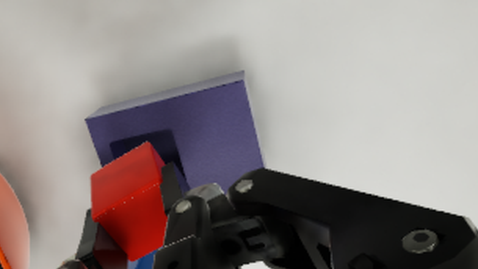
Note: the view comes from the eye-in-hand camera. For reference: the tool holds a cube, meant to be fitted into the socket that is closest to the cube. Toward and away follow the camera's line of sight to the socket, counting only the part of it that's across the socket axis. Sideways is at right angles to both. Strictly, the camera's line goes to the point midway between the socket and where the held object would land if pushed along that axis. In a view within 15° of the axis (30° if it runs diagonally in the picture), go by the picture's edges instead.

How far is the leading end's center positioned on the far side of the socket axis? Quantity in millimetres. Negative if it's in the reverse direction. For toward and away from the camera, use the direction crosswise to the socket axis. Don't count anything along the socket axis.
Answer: 1.1
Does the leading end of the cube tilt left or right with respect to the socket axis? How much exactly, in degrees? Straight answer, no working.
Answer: 22° left
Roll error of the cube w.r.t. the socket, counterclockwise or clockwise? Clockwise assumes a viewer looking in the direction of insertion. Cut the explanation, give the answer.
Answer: counterclockwise
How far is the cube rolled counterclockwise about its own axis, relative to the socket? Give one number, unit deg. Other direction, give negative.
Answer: 12
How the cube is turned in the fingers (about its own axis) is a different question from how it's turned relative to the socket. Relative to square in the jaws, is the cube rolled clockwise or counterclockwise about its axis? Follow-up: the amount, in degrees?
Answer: 1° counterclockwise
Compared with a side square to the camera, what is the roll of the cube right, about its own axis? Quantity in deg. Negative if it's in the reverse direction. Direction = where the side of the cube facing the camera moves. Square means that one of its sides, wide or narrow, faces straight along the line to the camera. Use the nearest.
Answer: -22
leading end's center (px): (136, 180)
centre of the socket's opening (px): (148, 165)
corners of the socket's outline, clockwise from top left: (108, 142), (171, 127), (189, 188), (128, 199)
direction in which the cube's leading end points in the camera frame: [-0.14, -0.49, 0.86]
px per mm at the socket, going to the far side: 1.9
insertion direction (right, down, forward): [0.22, -0.35, 0.91]
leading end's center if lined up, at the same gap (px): (139, 180)
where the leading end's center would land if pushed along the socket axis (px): (145, 165)
